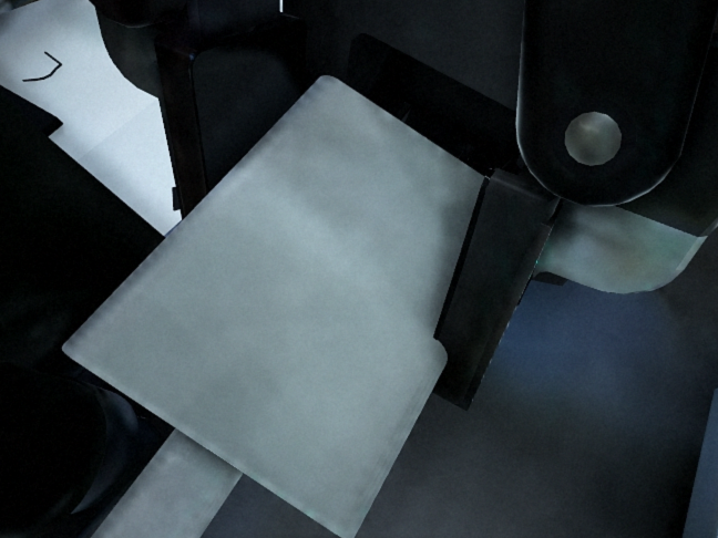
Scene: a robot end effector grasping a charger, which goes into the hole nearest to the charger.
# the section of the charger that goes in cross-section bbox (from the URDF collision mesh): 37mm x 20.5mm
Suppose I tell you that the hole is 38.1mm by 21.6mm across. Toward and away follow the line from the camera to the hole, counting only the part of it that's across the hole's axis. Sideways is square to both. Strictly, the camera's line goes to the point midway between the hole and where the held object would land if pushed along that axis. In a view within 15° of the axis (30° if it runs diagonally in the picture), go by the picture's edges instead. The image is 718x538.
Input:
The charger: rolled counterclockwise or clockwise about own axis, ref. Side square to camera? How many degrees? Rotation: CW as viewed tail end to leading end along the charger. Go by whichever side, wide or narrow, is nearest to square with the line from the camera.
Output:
counterclockwise, 3.9 degrees

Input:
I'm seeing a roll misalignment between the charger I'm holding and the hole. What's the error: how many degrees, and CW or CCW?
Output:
9.7° CW

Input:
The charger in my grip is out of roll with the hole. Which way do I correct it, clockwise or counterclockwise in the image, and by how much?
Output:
Counterclockwise, by 9.7°.

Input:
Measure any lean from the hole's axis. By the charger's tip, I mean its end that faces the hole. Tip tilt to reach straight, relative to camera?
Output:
10.7° away from the camera.

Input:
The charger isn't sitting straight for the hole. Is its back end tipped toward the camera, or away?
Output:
Away

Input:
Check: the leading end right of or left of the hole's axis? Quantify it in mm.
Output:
right, 0.2 mm

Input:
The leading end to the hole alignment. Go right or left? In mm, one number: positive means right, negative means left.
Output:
-0.2

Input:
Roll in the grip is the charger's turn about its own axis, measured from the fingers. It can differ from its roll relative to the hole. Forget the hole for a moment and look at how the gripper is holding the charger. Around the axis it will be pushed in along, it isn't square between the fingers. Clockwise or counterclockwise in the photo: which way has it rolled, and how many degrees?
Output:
clockwise, 18.1 degrees

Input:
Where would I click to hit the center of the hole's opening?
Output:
[436, 130]

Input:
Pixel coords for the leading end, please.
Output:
[435, 133]

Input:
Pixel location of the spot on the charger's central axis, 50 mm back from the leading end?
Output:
[248, 398]

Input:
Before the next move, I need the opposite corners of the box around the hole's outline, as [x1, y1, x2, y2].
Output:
[339, 25, 563, 223]

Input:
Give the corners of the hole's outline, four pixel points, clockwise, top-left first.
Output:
[352, 25], [563, 136], [510, 223], [339, 126]

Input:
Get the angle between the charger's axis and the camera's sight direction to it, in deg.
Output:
53.0 degrees

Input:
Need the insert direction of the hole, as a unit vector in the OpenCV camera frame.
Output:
[0.49, -0.62, 0.62]

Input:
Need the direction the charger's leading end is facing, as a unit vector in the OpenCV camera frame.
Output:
[0.49, -0.74, 0.45]

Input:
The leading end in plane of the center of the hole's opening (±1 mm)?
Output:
yes

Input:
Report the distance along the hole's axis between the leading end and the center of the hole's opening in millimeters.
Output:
1.0 mm

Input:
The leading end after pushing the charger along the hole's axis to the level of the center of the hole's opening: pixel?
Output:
[438, 130]
